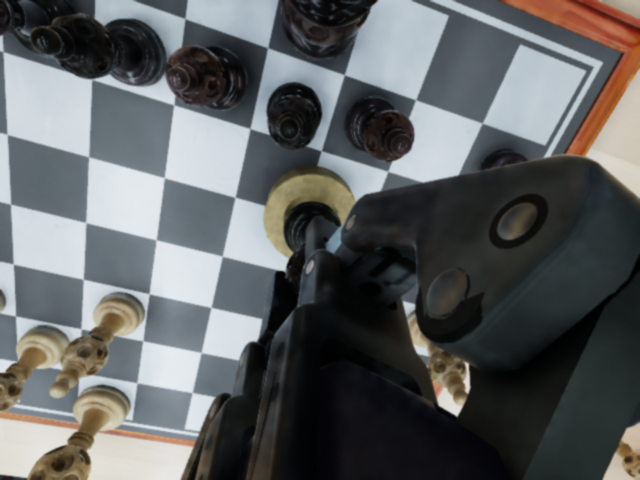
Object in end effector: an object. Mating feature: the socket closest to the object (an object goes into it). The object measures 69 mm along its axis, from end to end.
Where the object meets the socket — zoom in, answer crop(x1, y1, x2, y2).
crop(260, 160, 370, 270)
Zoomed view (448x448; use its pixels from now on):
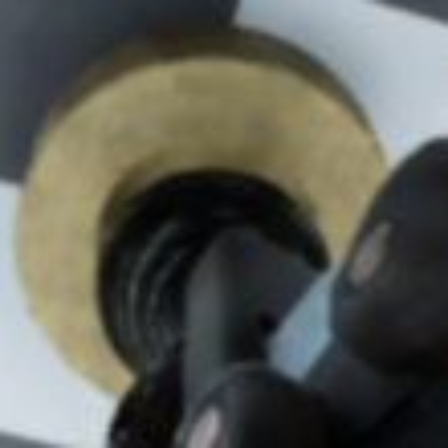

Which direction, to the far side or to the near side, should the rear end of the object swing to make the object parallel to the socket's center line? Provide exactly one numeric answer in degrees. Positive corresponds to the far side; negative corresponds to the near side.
-1

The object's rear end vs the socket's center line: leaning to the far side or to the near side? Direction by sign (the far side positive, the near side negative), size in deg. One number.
1

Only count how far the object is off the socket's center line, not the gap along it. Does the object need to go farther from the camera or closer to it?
Farther from the camera, by 2.5 mm.

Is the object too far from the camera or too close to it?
Too close to the camera, by 2.5 mm.

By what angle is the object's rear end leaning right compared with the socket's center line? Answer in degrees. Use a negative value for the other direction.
-1
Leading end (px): (215, 276)
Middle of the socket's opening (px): (210, 250)
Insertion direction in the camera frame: [-0.05, -0.41, 0.91]
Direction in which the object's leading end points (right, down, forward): [-0.03, -0.42, 0.91]
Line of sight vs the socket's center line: 21 degrees
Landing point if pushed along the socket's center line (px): (212, 232)
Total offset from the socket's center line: 2.6 mm
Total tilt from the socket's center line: 1 degree
